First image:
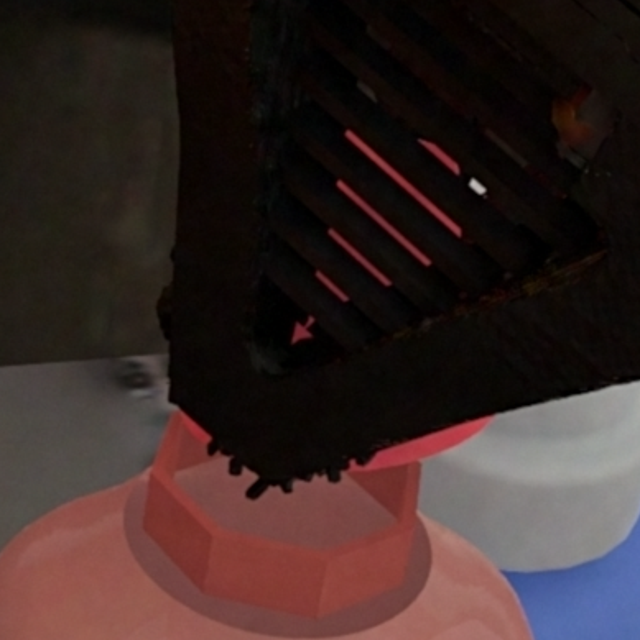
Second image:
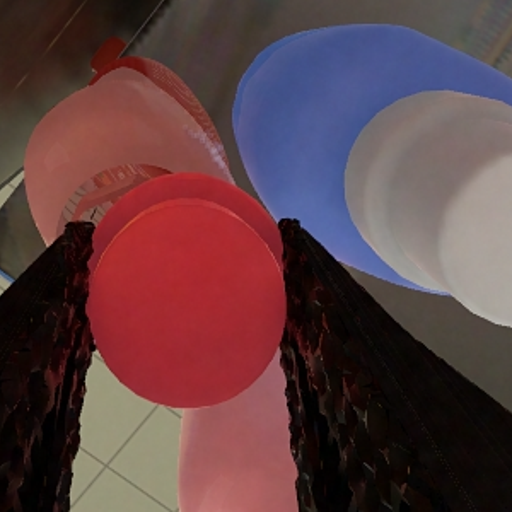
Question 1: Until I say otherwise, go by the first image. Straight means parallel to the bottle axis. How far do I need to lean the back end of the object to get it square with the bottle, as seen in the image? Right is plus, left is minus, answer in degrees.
13°
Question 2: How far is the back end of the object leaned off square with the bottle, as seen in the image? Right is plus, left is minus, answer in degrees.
-13°
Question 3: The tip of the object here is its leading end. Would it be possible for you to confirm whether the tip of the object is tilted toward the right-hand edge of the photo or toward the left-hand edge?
It is tilted toward the right-hand edge.
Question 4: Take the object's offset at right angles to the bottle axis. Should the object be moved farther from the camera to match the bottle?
No
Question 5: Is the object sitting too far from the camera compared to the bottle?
Yes
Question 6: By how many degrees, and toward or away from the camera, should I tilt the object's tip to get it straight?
5 degrees, away from the camera.
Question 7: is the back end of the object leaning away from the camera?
yes
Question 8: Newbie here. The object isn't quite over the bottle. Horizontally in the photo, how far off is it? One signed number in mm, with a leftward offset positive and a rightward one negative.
-4 mm
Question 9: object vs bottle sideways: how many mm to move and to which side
4 mm, left
